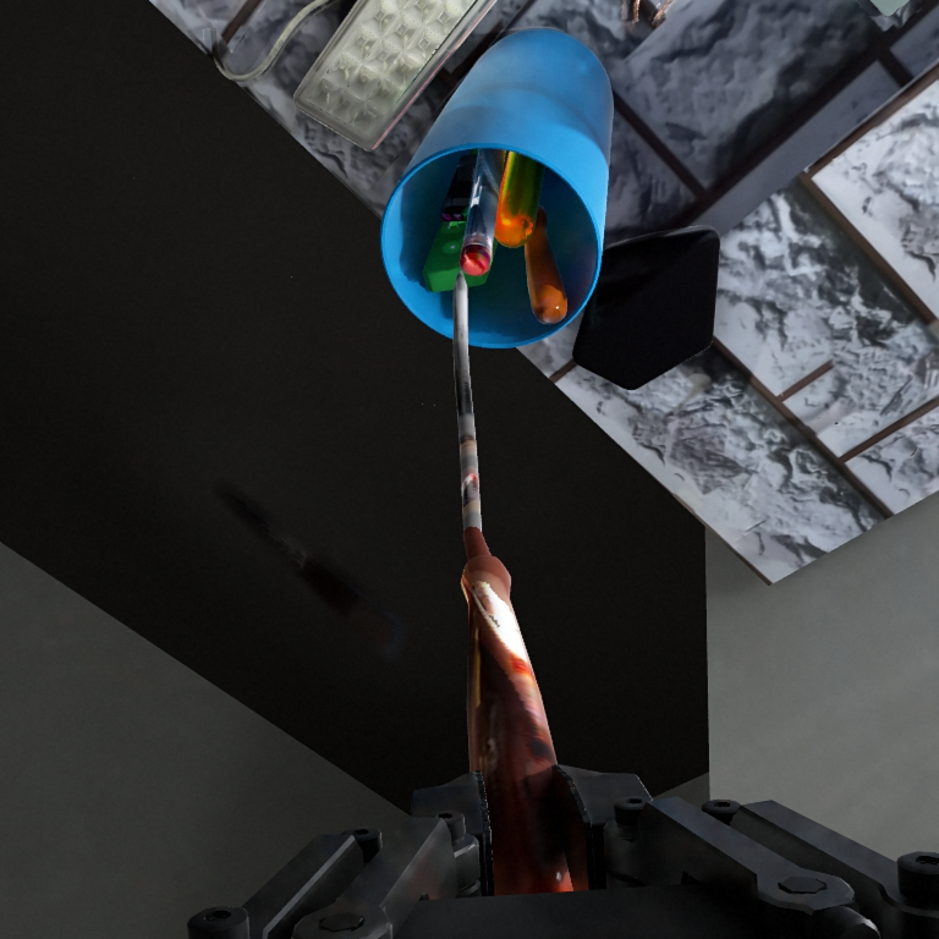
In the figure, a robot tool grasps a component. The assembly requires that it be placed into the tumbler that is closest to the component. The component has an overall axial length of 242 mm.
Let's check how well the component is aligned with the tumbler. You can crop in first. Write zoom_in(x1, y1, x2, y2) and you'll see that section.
zoom_in(260, 0, 720, 460)
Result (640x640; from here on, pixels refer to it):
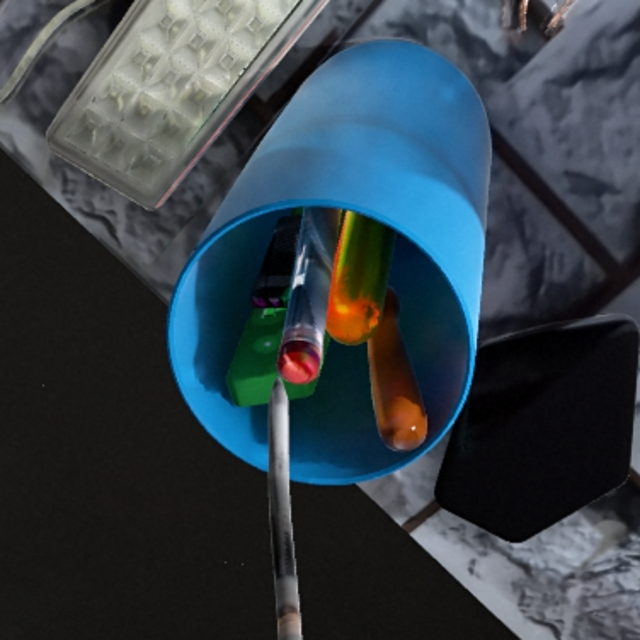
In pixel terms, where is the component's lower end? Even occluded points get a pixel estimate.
[277, 379]
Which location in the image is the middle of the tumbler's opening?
[317, 352]
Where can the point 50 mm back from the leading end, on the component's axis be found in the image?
[292, 487]
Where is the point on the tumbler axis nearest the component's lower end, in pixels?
[309, 375]
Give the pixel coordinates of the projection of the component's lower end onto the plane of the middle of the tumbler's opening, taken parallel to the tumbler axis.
[286, 356]
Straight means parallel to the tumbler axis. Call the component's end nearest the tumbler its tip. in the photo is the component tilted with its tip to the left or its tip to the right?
left
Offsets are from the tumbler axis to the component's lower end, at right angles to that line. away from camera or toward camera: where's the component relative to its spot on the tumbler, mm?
away from camera, 4.4 mm
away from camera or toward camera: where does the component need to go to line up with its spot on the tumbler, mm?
toward camera, 4.4 mm
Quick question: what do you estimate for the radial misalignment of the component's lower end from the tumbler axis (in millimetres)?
8.7 mm
